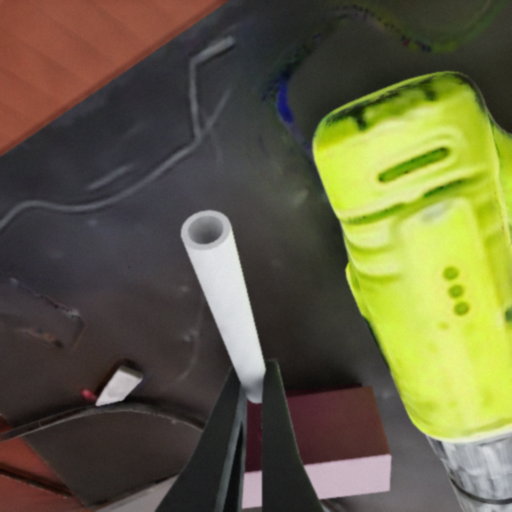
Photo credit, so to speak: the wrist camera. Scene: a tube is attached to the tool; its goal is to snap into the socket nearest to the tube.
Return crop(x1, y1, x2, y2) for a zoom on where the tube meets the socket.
crop(170, 280, 360, 470)
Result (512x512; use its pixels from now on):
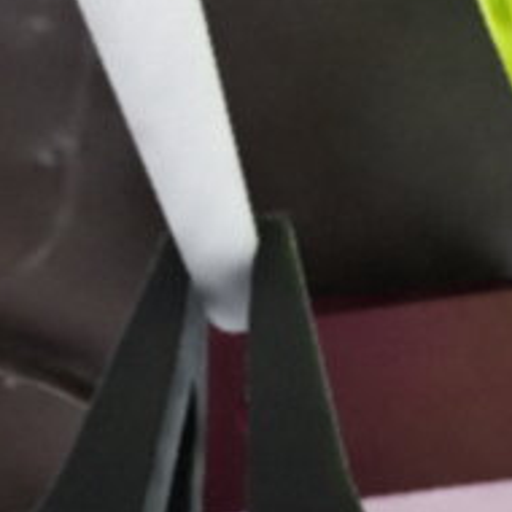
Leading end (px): (236, 297)
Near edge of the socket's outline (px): (282, 442)
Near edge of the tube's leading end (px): (247, 330)
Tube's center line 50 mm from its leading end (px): (171, 96)
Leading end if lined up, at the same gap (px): (234, 301)
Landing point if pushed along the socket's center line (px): (272, 405)
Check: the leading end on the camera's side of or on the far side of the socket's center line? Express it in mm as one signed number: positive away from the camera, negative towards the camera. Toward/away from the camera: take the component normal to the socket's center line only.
0
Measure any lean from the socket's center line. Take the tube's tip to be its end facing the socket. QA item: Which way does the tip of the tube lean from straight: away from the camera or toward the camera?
The tip leans 14° away from the camera.
